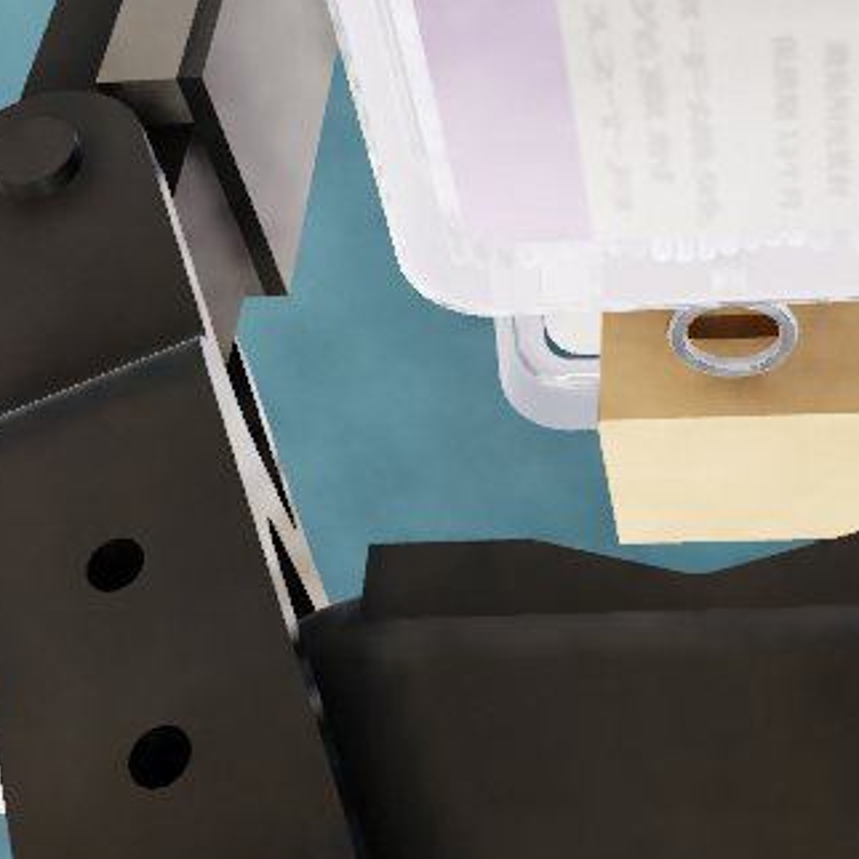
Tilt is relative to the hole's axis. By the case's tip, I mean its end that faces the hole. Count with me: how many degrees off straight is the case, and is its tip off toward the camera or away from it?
7 degrees, toward the camera.
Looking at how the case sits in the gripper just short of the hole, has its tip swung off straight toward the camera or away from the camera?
Its tip has swung 7° toward the camera.
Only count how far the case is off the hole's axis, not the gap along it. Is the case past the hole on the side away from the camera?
No
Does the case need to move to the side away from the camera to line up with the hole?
Yes
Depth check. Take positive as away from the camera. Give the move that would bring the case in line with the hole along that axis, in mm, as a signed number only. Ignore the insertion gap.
+6.2
